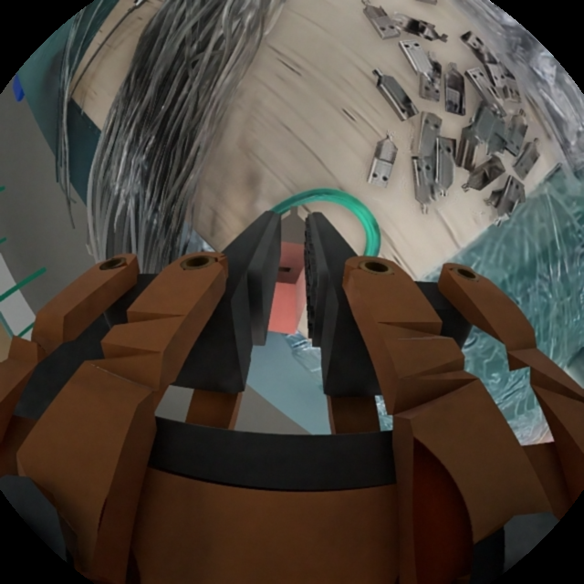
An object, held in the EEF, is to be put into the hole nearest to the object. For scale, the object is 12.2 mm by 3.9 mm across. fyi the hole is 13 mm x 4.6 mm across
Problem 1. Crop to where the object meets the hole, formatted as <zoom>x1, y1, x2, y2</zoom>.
<zoom>220, 160, 340, 280</zoom>
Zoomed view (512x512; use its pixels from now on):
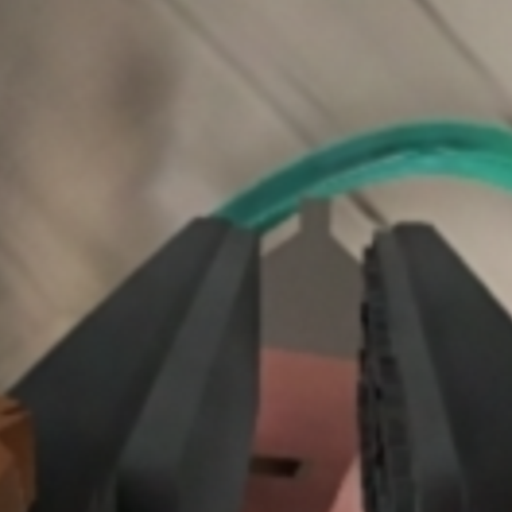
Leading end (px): (308, 363)
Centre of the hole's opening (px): (241, 463)
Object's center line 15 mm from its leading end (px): (311, 239)
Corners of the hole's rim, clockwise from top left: (192, 450), (303, 460), (293, 477), (179, 466)
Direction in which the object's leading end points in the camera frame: [-0.02, 0.70, 0.71]
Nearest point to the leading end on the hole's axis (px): (239, 365)
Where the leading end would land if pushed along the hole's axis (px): (307, 460)
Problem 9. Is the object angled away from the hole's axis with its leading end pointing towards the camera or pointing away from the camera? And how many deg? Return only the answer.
Away, 15.9°
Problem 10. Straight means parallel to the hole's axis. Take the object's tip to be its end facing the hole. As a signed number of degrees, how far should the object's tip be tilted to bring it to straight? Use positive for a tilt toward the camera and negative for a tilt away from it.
+15.9°
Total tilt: 15.9°
